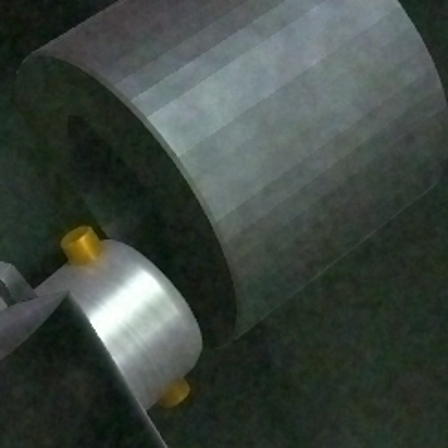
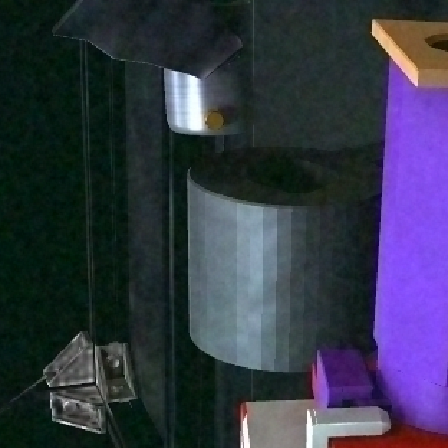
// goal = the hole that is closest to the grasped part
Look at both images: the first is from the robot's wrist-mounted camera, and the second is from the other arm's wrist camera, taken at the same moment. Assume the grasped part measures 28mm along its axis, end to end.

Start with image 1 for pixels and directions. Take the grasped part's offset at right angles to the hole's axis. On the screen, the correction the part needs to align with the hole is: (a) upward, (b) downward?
(a) upward

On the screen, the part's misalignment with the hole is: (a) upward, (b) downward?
(b) downward

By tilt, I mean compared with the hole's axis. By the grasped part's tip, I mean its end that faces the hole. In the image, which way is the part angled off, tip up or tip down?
Tip up

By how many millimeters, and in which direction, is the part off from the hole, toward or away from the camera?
14.2 mm toward the camera

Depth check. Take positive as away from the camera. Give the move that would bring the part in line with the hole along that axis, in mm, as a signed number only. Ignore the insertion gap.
+14.2
